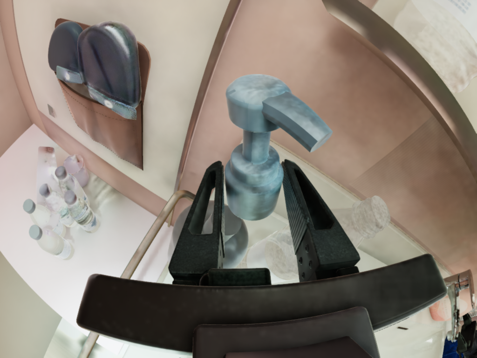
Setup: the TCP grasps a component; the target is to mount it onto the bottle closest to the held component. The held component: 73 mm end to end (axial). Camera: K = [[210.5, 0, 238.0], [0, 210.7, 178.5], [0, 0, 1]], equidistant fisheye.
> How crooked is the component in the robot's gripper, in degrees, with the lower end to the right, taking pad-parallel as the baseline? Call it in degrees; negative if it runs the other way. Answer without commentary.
0
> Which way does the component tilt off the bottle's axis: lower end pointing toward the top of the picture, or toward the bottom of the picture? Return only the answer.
down
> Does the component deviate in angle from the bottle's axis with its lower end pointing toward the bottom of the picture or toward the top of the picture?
down
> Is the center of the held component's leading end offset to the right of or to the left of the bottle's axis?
right
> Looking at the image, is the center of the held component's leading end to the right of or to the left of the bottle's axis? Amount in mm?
right, 3.5 mm
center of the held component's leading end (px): (252, 199)
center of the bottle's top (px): (226, 220)
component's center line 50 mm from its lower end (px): (257, 131)
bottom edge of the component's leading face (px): (252, 221)
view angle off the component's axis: 34 degrees
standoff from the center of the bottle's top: 38.6 mm
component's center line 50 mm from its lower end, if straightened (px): (299, 147)
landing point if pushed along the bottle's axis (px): (231, 220)
